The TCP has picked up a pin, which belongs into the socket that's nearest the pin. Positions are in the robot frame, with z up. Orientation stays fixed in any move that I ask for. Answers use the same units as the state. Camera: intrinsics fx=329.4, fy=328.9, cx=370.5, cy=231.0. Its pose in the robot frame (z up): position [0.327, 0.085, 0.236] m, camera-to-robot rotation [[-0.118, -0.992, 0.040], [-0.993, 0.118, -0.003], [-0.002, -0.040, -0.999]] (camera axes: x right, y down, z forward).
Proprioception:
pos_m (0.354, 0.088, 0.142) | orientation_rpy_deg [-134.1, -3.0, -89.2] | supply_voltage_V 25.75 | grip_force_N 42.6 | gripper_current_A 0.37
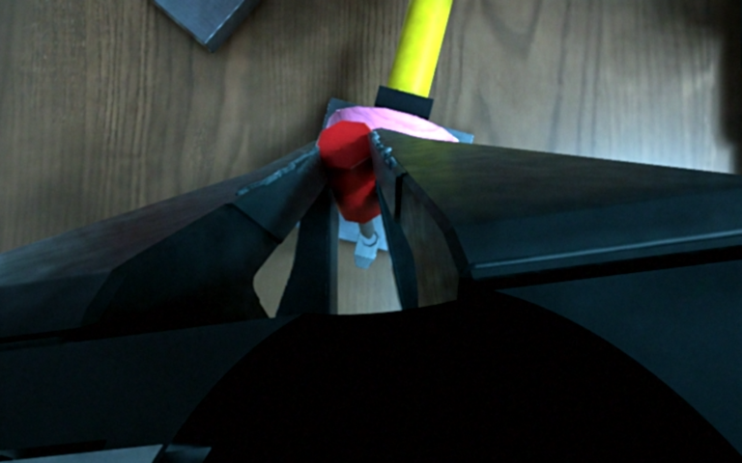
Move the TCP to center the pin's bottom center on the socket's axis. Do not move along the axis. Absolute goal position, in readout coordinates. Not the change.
(0.354, 0.088, 0.142)
